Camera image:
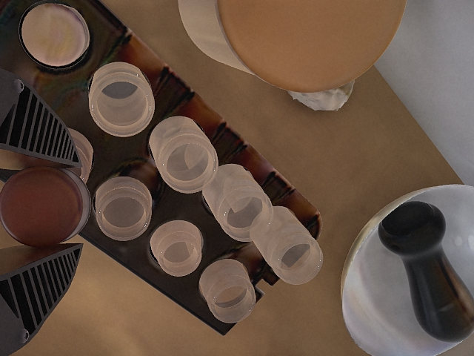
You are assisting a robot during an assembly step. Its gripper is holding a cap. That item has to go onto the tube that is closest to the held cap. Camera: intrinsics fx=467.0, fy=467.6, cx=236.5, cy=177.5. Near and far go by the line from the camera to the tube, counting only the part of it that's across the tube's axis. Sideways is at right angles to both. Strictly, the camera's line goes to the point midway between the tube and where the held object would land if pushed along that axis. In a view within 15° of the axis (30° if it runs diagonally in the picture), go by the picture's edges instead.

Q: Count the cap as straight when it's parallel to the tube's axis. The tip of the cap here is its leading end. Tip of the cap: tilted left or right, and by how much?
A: Right by 12.6°
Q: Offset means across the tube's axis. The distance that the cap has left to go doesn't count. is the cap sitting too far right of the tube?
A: yes
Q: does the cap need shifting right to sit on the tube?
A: no
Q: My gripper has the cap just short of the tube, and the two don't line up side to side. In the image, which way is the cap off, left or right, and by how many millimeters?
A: Right, 1.5 mm
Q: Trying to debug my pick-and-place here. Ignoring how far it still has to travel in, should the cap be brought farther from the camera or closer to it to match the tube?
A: Closer
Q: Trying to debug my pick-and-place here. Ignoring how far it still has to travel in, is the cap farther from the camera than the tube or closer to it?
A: Farther
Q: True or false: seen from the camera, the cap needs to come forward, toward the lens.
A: True
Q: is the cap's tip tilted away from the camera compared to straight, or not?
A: yes
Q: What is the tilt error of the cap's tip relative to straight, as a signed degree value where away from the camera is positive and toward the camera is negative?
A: +15.7°
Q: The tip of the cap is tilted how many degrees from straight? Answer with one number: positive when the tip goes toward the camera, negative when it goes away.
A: -15.7°
